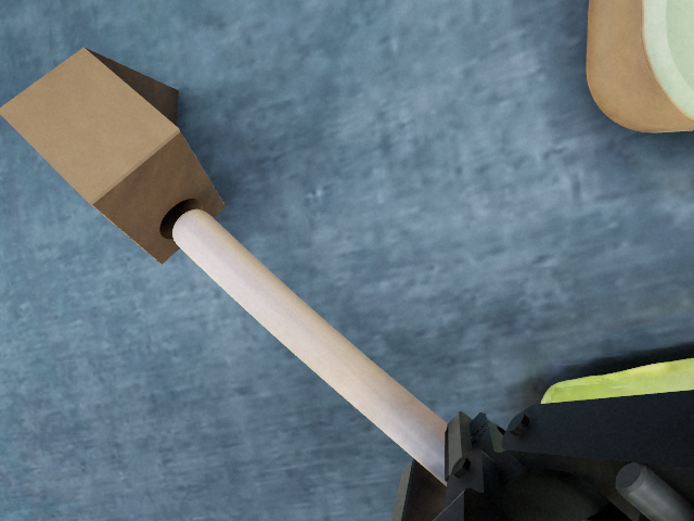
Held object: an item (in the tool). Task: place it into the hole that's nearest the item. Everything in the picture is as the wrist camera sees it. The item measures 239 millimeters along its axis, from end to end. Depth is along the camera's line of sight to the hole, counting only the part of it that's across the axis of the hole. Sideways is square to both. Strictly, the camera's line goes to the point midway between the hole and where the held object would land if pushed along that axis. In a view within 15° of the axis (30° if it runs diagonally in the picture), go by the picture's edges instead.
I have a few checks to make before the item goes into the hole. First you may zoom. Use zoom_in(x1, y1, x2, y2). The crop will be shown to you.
zoom_in(110, 150, 290, 330)
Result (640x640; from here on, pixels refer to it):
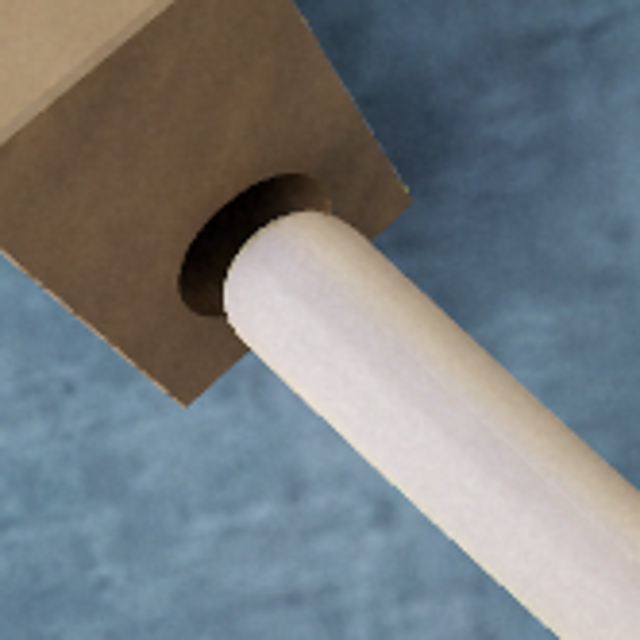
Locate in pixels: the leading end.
x=265, y=253
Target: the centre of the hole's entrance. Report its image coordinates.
x=257, y=246
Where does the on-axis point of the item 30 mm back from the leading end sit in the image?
x=488, y=452
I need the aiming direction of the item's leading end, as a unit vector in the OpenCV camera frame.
[-0.75, -0.65, 0.12]
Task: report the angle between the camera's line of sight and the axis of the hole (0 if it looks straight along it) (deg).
57°
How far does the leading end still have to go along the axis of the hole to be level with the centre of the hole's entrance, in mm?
1 mm
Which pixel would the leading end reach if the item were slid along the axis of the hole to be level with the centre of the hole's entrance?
x=256, y=244
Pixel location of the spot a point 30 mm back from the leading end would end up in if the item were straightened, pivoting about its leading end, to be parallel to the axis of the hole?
x=471, y=446
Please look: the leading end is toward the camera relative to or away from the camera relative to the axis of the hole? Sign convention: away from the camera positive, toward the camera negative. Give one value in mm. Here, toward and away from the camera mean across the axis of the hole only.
0
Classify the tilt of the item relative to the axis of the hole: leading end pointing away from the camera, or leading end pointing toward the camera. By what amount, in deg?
toward, 9°
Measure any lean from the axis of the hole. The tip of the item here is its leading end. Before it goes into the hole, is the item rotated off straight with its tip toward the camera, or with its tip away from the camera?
It's rotated with its tip toward the camera.
